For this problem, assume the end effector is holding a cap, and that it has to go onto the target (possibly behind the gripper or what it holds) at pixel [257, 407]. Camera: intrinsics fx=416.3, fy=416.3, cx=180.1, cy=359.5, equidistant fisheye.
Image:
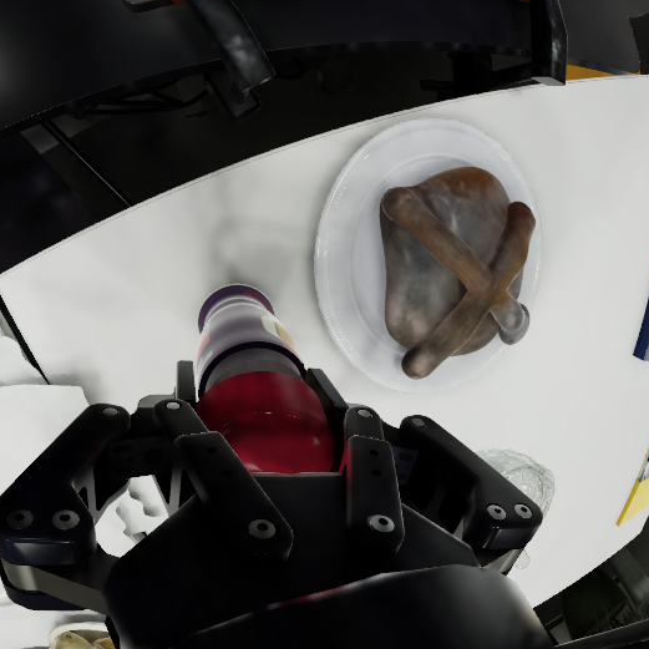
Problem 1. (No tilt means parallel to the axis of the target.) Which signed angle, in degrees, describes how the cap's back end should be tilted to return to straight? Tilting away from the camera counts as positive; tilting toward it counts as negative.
-8°

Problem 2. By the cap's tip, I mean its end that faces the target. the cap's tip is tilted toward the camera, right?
yes

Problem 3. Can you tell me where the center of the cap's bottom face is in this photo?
(256, 427)

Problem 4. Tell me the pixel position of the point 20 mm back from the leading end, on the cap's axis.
(263, 466)

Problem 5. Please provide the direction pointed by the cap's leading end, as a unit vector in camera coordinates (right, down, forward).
[0.02, -0.53, 0.85]

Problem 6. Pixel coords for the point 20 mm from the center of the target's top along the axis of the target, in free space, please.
(264, 435)

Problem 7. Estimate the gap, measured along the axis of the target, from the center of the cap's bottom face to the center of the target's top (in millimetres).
14 mm

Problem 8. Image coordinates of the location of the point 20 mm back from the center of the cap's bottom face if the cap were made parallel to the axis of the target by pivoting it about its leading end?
(263, 460)

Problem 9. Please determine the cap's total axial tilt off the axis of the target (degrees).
8°
